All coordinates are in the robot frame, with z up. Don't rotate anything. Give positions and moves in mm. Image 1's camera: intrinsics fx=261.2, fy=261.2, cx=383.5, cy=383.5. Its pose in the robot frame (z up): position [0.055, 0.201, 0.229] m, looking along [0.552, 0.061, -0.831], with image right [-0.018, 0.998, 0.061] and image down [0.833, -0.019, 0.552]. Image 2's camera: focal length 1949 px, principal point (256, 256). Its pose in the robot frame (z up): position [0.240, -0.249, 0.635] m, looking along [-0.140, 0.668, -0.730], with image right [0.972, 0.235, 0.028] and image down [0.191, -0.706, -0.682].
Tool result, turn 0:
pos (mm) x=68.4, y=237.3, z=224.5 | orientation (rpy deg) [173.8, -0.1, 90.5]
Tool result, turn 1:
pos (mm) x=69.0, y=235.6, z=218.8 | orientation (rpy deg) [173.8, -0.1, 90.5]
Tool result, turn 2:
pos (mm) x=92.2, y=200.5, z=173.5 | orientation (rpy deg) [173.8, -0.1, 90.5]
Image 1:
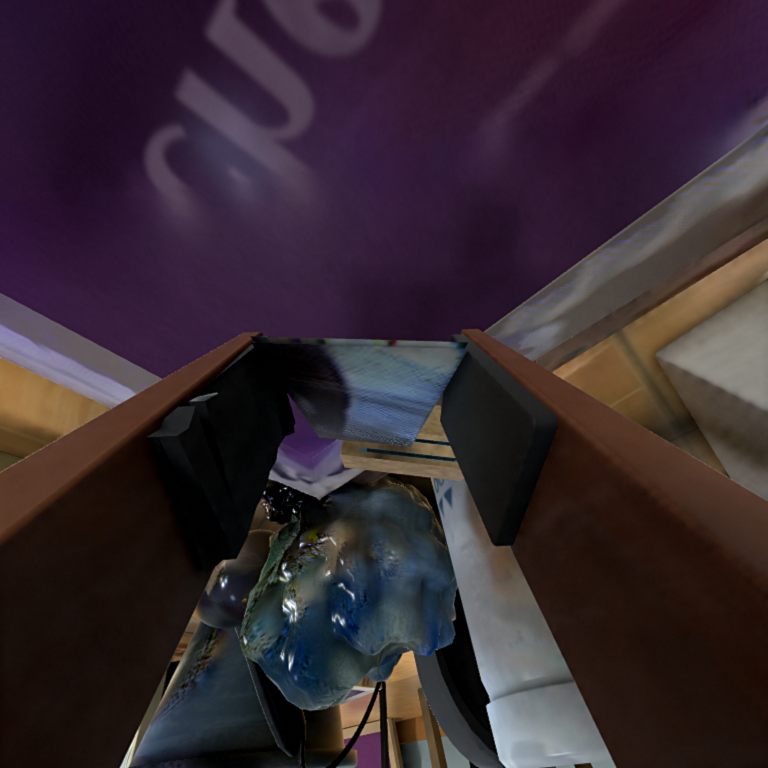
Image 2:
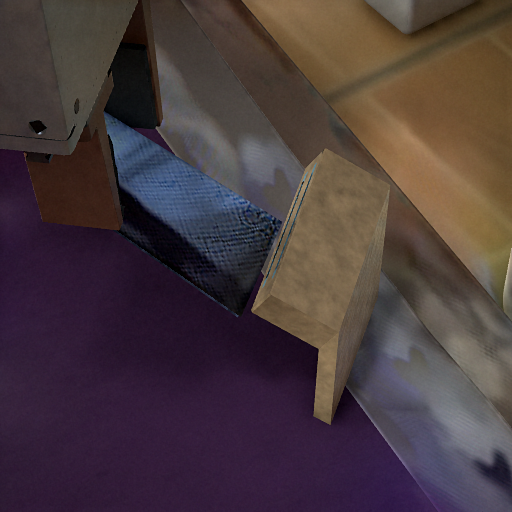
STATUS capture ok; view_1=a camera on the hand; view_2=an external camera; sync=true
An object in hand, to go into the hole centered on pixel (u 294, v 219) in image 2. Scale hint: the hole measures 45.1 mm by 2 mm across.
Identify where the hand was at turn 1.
x=69.0, y=235.6, z=218.8
